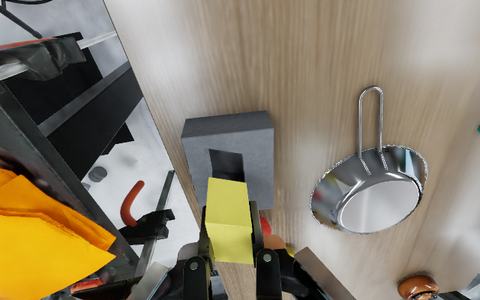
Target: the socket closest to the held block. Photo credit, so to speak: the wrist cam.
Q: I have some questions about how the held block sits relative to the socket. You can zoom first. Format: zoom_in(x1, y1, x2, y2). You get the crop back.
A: zoom_in(130, 120, 270, 260)
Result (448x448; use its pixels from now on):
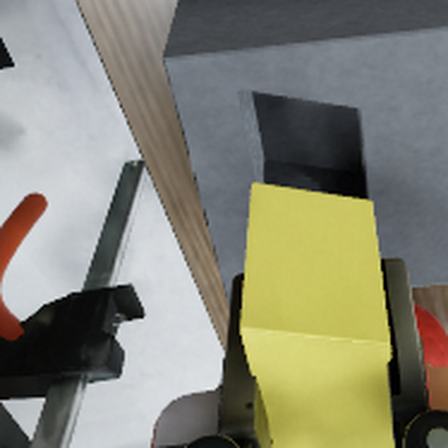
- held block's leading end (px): [321, 251]
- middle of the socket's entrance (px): [309, 164]
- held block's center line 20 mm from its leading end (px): [324, 318]
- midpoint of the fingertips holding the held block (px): [323, 294]
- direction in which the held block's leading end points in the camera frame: [-0.06, -0.55, 0.83]
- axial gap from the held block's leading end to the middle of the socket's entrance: 24 mm
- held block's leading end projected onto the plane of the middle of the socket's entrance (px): [317, 187]
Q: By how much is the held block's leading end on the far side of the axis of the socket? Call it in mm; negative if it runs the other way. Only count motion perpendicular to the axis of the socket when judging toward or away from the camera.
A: +8
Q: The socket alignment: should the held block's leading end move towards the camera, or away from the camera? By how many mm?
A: towards, 8 mm
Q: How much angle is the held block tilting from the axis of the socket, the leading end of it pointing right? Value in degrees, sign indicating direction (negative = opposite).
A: +0.9
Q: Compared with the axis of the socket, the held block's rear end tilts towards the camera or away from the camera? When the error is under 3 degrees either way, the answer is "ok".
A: ok
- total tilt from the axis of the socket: 0.9 degrees
